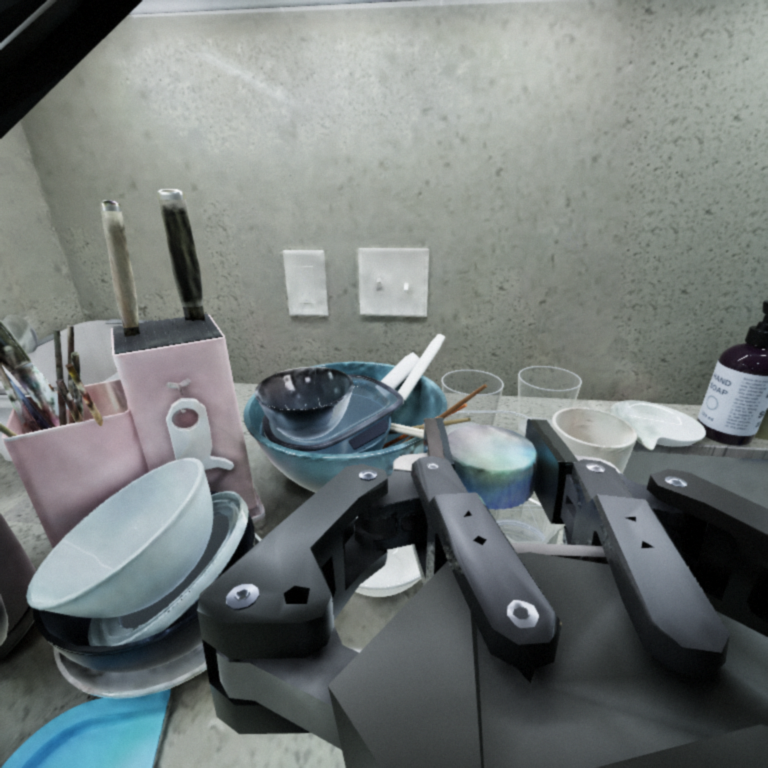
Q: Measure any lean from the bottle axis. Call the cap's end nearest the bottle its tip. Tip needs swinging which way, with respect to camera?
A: Away from the camera.

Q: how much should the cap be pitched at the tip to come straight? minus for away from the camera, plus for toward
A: -3.1°

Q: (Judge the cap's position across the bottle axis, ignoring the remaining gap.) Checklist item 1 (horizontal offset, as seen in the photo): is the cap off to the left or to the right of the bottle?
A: Left
